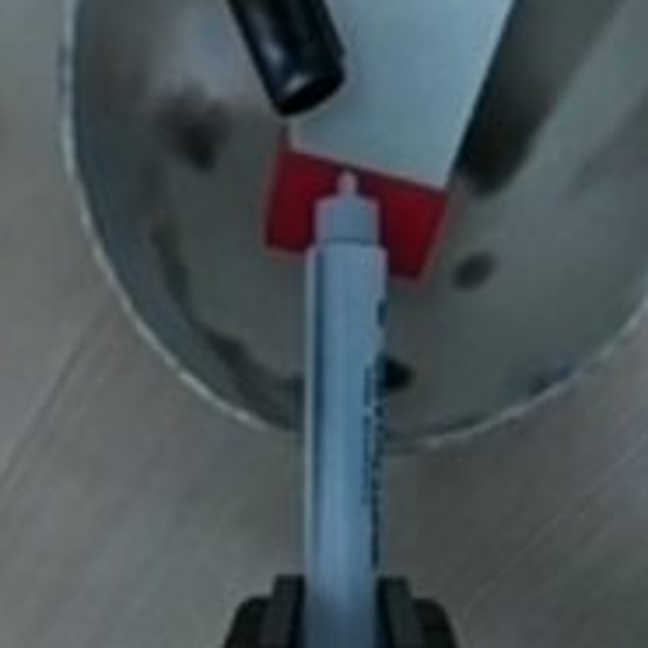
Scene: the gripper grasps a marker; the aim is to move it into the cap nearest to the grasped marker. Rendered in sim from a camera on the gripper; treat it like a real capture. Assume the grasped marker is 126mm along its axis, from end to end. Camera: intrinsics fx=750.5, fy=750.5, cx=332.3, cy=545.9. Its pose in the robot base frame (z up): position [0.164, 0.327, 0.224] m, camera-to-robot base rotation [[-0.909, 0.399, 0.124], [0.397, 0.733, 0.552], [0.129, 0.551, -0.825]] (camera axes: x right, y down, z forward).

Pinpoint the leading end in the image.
(347, 173)
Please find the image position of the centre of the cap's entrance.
(311, 96)
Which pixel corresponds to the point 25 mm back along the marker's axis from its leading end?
(345, 315)
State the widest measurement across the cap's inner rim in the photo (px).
70
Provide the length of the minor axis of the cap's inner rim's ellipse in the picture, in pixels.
23
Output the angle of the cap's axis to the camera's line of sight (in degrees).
73
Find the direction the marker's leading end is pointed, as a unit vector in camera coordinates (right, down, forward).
[0.01, -0.98, -0.22]
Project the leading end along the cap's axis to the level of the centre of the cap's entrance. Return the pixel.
(311, 85)
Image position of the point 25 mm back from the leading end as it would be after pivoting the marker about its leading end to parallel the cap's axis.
(401, 302)
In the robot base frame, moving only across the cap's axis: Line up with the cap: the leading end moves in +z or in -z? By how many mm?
4.6 mm -z
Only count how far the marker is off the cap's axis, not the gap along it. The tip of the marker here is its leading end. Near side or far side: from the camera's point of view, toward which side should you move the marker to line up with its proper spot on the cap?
Far side
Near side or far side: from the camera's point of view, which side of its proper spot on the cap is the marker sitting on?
Near side
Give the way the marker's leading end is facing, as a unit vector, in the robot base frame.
[-0.43, -0.83, -0.36]
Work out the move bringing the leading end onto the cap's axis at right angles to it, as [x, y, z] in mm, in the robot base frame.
[0.2, 1.9, -4.6]
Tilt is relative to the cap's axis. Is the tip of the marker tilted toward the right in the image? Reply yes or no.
yes
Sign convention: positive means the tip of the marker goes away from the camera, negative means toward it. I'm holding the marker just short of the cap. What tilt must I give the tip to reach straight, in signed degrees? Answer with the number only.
-3
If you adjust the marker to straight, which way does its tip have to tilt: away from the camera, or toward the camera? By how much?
Toward the camera, 3 degrees
